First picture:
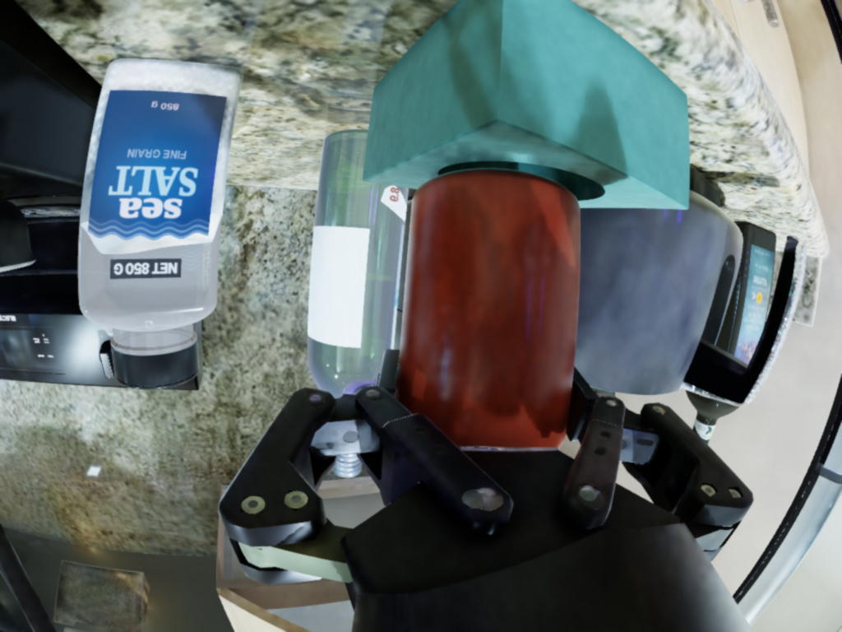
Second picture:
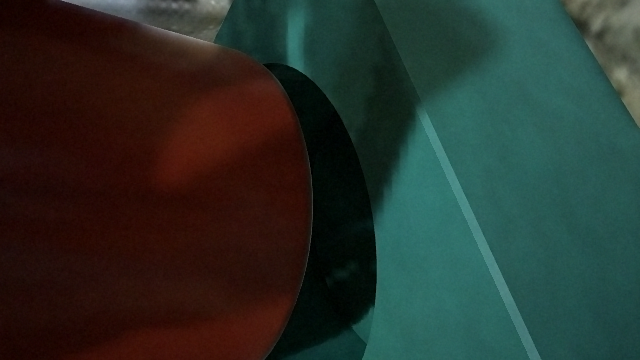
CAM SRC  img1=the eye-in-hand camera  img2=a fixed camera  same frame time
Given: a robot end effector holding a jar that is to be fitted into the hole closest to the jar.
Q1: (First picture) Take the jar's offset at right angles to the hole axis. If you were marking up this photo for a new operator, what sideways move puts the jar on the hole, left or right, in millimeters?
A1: Right, 10.3 mm

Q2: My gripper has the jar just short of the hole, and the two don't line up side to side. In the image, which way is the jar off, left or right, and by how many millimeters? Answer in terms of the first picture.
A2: Left, 10.3 mm

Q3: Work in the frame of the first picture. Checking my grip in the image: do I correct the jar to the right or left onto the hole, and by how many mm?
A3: Right, 10.3 mm

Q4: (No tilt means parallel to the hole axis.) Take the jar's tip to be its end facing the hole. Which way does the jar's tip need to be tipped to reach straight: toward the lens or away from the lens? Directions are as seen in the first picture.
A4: Toward the lens, by 11.2°.

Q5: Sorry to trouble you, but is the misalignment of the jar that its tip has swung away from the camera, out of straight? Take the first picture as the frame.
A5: Yes

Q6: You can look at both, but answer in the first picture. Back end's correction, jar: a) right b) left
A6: b

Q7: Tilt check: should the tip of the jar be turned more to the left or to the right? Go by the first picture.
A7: right

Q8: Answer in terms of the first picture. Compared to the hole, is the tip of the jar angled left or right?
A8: Left.
